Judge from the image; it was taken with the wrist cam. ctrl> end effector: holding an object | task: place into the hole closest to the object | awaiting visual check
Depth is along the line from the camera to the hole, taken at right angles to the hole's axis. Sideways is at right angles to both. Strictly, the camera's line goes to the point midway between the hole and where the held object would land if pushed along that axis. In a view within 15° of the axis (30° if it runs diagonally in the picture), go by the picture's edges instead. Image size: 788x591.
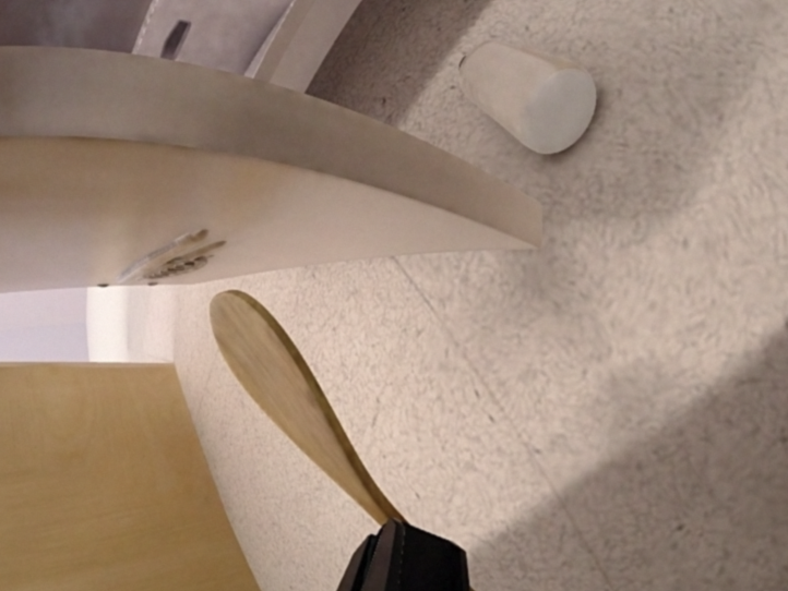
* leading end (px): (216, 301)
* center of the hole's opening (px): (172, 45)
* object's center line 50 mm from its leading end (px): (310, 420)
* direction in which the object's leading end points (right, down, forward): [-0.65, -0.75, 0.11]
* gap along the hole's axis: 147.8 mm
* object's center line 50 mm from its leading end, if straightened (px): (250, 452)
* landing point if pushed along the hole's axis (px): (192, 63)

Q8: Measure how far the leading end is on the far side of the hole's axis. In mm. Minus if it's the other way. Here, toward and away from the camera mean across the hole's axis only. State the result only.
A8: 13.1

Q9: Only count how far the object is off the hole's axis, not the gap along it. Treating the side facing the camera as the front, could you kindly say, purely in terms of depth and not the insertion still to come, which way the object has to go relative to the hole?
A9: Toward the front

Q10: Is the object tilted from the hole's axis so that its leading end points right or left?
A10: left

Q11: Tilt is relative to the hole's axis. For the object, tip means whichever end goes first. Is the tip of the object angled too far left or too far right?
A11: Too far left

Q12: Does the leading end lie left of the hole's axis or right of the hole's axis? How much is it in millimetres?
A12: right, 10.6 mm

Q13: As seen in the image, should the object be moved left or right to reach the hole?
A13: Left
